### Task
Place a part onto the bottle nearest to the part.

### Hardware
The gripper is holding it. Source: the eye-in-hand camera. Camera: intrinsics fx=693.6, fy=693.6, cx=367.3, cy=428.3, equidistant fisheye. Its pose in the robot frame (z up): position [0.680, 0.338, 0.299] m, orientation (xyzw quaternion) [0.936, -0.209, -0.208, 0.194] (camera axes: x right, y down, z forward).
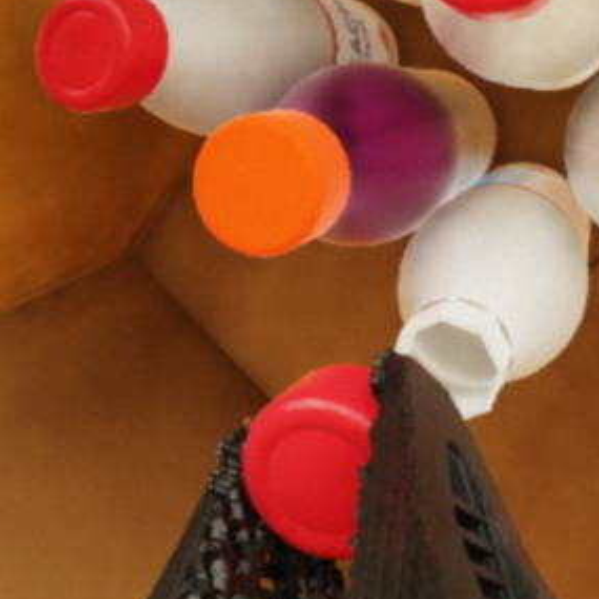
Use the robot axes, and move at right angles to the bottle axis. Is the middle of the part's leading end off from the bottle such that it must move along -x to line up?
No
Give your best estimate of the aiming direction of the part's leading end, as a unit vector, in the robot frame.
[0.00, -0.09, -1.00]
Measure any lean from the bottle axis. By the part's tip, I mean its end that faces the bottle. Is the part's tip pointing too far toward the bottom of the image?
Yes
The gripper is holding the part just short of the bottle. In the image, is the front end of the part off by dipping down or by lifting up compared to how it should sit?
down
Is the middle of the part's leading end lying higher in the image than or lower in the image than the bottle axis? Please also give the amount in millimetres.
2.9 mm lower
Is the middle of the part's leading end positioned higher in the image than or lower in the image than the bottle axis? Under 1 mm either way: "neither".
Lower
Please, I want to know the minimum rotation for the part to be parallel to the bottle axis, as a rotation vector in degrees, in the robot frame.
[5, 0, 0]
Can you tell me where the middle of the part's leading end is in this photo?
[353, 447]
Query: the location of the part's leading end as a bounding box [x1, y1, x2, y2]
[276, 364, 438, 523]
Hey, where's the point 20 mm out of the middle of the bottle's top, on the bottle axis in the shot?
[422, 413]
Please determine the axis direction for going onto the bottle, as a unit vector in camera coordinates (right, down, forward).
[0.31, -0.45, 0.84]
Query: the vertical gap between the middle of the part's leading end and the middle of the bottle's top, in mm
30.1
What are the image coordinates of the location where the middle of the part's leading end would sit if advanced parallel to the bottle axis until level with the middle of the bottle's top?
[401, 378]
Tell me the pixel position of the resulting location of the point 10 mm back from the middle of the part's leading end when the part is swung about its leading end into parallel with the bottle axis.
[333, 477]
